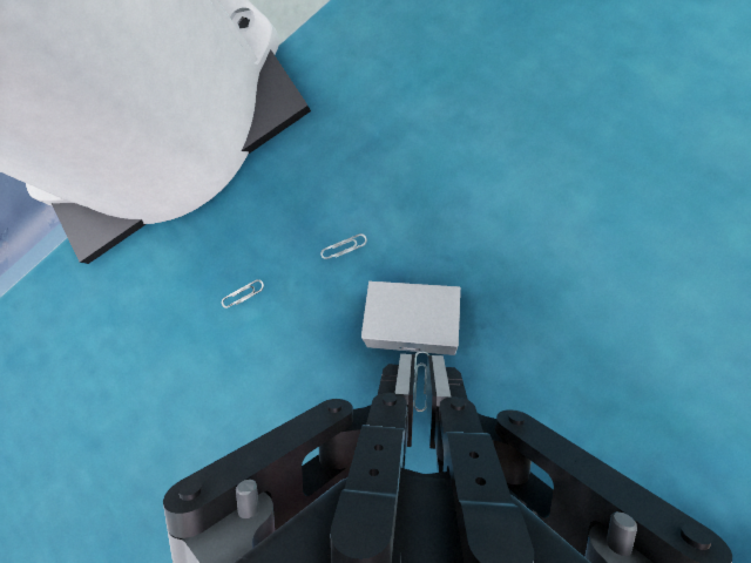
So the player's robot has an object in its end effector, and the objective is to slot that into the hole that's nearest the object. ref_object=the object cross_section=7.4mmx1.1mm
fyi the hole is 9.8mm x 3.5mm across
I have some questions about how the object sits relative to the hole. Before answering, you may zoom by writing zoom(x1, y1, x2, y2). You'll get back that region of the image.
zoom(360, 310, 480, 430)
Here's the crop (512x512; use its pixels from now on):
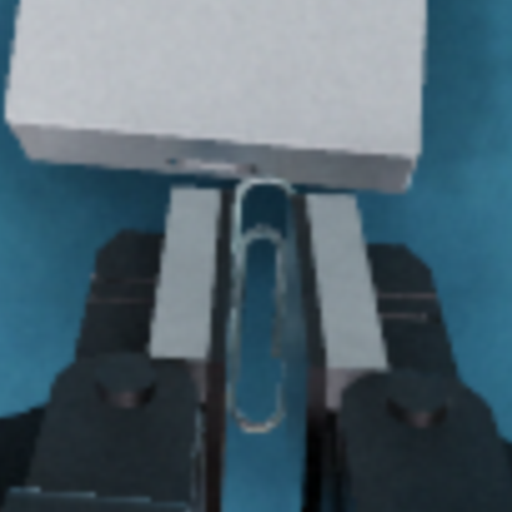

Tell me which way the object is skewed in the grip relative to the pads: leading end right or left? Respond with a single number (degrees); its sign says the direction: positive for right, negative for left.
+3

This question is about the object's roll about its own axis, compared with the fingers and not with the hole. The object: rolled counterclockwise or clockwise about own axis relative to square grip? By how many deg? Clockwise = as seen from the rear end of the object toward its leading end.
Can't tell exactly from this view: somewhere between 8° clockwise and 28° counterclockwise. I'd look again from closer, or from another side.

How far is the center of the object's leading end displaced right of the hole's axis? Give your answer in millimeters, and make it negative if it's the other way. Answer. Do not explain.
+6.3

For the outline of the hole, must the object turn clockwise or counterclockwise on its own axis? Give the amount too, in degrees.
Hard to tell from this view: probably between 15° clockwise and 21° counterclockwise. A closer look or another angle would help.

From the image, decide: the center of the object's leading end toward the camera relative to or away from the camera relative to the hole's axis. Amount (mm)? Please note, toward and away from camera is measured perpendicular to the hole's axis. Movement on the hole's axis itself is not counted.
Hard to tell from this view: somewhere between 12.0 mm toward and 1.0 mm toward. I'd look again from closer, or from another side.

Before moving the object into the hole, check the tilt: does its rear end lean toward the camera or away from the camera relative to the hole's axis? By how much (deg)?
away, 3°
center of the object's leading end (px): [267, 173]
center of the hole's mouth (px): [212, 165]
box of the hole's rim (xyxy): [170, 159, 255, 172]
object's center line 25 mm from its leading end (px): [252, 402]
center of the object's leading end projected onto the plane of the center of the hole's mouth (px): [268, 161]
